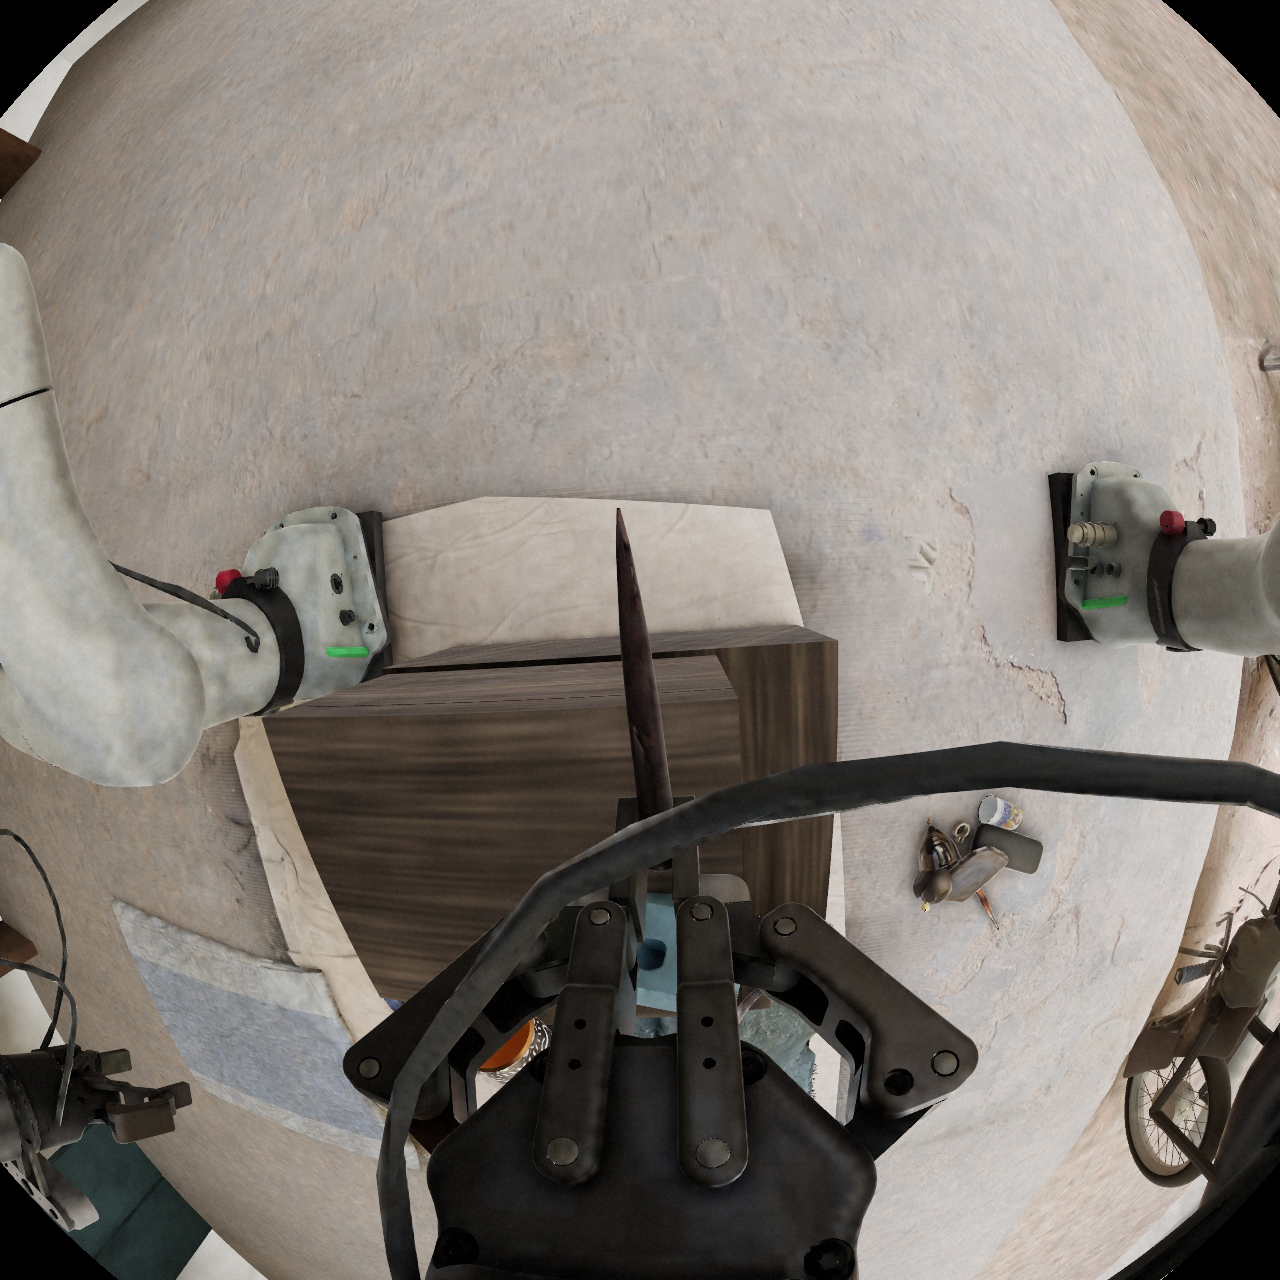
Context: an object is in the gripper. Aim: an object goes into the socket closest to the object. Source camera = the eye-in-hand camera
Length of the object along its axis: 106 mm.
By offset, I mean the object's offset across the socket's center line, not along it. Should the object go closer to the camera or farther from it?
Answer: Farther
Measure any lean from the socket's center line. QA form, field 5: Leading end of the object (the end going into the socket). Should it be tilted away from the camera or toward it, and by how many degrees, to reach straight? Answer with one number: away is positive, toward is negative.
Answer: 9°
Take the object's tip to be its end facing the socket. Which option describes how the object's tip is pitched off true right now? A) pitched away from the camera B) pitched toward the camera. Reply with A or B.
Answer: B
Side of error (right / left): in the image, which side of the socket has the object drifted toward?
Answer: Right
